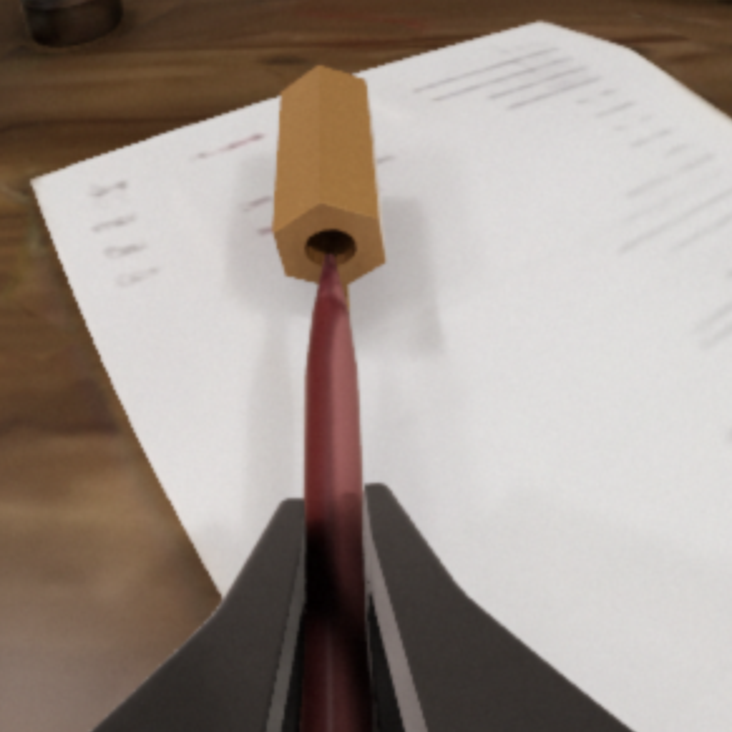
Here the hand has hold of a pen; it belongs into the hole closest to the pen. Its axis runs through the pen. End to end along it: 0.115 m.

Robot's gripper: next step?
It's lined up and straight, so slide it straight in.
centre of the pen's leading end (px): (329, 255)
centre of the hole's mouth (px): (330, 248)
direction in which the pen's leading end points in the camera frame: [0.00, -0.67, 0.74]
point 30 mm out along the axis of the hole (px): (332, 366)
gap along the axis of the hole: 2 mm
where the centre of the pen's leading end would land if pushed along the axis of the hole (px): (329, 247)
